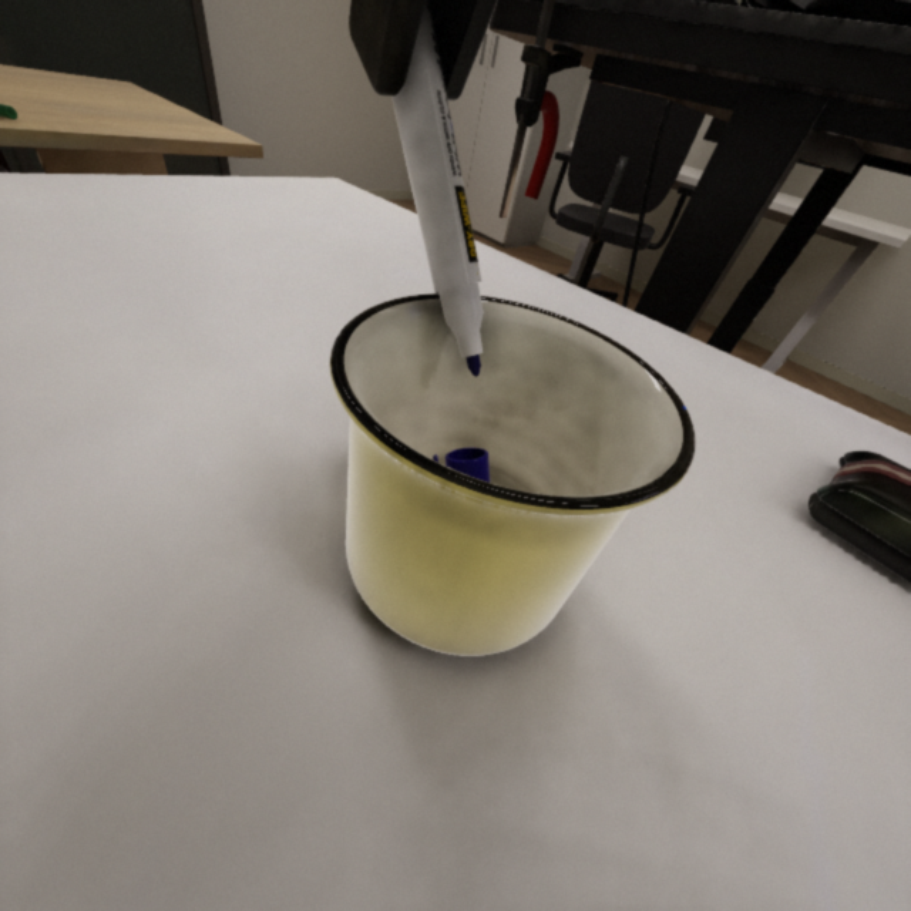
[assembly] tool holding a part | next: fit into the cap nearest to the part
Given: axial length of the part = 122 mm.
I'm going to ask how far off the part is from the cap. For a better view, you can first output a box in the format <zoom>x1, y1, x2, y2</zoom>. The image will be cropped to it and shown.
<zoom>350, 250, 600, 500</zoom>
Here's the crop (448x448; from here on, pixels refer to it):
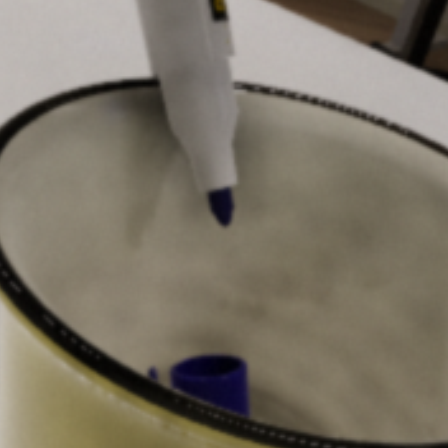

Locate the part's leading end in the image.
(226,226)

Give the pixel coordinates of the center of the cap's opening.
(208,366)

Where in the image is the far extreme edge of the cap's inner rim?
(207,356)

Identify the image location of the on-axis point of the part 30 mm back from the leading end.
(191,57)

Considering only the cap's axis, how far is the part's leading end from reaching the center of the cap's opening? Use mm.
26.9 mm

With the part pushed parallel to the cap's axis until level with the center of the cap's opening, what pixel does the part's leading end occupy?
(236,363)

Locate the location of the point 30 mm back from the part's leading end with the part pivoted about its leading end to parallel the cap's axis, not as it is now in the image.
(213,54)

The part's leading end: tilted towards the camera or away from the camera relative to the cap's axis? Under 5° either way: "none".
none
